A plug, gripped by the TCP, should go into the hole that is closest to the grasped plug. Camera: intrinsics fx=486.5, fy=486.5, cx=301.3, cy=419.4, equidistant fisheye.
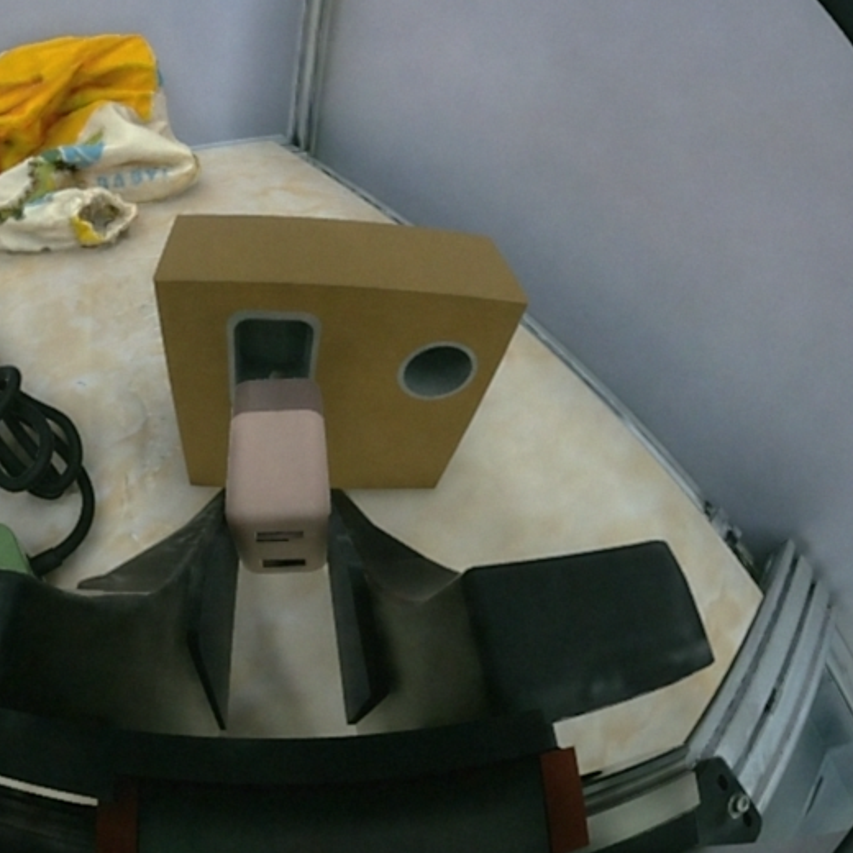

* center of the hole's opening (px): (272, 365)
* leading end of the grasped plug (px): (279, 384)
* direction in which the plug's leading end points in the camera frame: [-0.04, -0.78, 0.63]
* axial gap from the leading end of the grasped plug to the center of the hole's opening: 8.2 mm
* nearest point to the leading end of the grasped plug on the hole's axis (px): (272, 381)
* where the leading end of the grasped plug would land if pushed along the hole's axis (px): (279, 367)
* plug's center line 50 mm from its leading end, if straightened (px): (279, 512)

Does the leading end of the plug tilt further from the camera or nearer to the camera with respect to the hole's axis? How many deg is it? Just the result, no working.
0°

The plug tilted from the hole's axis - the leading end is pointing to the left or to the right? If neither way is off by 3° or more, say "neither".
neither

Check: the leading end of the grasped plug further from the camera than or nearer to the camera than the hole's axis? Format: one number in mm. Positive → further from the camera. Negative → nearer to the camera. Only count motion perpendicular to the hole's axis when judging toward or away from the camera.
+1.0
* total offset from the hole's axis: 2.8 mm
